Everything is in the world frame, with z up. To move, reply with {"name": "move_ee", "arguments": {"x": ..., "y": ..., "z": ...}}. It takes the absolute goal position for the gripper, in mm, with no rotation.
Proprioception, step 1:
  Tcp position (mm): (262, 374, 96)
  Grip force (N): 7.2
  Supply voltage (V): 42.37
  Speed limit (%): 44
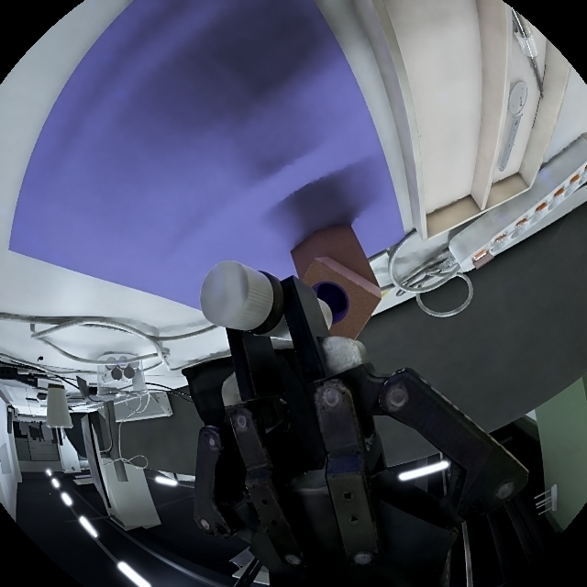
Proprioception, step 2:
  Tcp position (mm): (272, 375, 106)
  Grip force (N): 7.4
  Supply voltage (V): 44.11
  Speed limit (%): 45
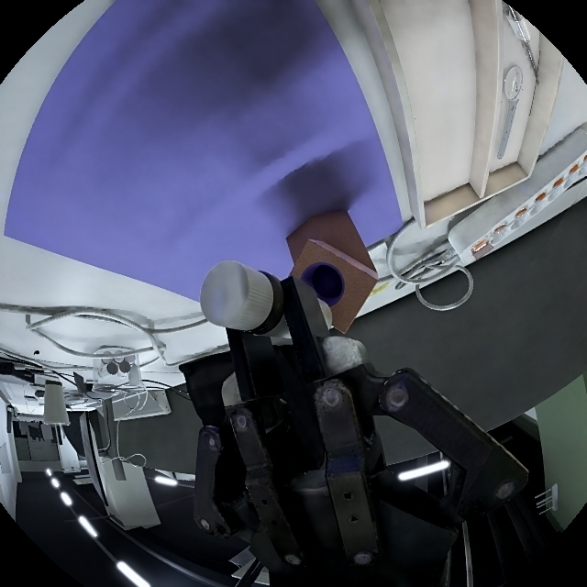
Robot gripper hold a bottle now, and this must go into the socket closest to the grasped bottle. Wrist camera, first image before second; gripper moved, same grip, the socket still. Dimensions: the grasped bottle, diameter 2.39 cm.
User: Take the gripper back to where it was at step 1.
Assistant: {"name": "move_ee", "arguments": {"x": 262, "y": 374, "z": 96}}

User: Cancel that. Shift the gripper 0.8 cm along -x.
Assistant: {"name": "move_ee", "arguments": {"x": 264, "y": 375, "z": 106}}

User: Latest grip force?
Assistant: 7.4 N
